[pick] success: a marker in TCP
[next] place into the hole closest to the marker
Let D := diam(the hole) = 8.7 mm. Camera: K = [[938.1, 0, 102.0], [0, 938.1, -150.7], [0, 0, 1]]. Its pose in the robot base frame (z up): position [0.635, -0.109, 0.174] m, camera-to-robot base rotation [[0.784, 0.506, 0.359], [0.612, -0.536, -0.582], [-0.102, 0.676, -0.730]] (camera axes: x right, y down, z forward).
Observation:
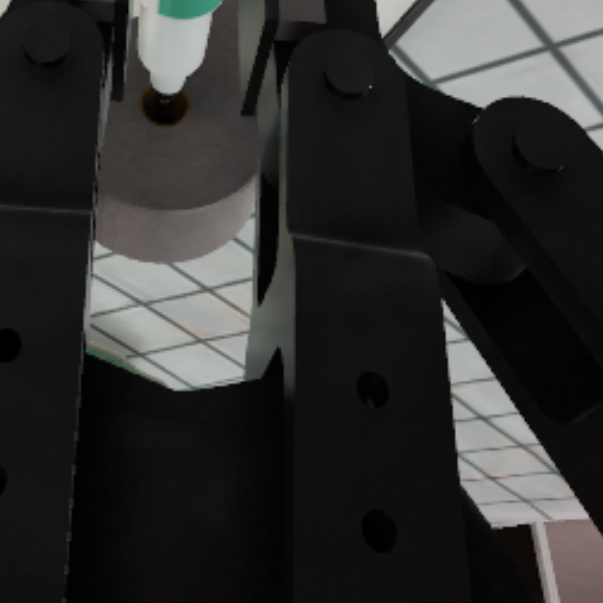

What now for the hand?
It's lined up and straight, so push it straight in.

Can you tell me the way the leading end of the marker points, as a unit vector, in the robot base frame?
[0.60, -0.80, 0.00]

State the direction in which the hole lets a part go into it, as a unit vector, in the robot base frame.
[0.59, -0.81, 0.00]

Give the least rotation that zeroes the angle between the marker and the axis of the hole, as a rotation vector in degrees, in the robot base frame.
[0, 0, 0]

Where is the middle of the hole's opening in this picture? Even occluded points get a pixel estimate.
[164, 104]

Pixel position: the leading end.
[164, 100]

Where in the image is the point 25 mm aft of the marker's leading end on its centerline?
[174, 19]

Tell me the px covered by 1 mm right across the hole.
5.3

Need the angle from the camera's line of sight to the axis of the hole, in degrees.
32 degrees

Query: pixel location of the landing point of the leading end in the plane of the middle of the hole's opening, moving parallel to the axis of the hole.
[163, 106]

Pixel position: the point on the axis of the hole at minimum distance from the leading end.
[165, 97]
